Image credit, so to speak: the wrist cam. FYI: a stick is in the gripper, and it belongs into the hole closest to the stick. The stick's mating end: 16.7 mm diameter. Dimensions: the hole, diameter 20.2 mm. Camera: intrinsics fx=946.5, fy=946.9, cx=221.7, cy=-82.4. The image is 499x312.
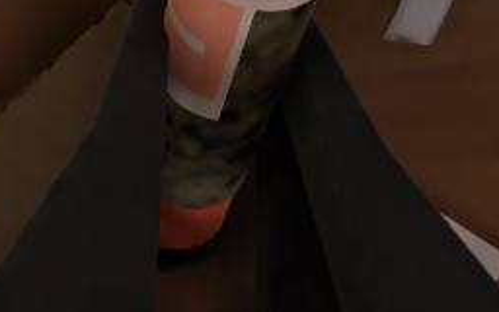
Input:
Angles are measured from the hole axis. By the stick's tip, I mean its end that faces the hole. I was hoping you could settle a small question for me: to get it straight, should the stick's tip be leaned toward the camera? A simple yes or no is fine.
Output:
No
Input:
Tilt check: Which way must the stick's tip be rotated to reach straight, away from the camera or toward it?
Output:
The tip must be rotated 4° away from the camera.
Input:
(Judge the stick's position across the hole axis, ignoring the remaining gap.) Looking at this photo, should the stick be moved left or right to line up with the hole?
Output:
It should be moved left.
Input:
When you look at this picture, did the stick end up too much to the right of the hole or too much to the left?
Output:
right
